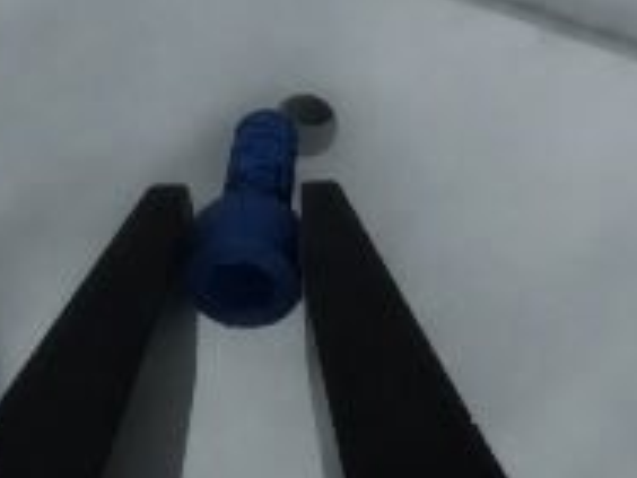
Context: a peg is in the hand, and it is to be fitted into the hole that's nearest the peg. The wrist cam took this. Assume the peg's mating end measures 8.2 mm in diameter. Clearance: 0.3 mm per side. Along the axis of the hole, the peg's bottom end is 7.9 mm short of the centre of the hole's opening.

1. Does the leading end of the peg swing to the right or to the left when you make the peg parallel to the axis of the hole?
Right

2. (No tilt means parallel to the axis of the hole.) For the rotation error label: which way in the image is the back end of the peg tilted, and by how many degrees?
Right, 4.7°

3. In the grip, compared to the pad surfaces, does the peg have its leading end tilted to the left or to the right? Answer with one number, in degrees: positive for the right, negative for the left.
3.7

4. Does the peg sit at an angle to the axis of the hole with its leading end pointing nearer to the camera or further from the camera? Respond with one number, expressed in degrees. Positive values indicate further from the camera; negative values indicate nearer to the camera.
-14.1

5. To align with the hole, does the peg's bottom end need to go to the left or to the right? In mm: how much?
4.5 mm right

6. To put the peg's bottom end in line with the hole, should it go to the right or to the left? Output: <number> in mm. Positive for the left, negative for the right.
-4.5
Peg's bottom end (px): [267, 133]
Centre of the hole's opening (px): [304, 126]
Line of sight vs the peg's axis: 33.4°
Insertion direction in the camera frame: [0.04, -0.42, 0.91]
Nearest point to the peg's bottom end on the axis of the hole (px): [300, 145]
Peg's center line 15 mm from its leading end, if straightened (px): [252, 175]
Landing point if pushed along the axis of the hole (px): [273, 115]
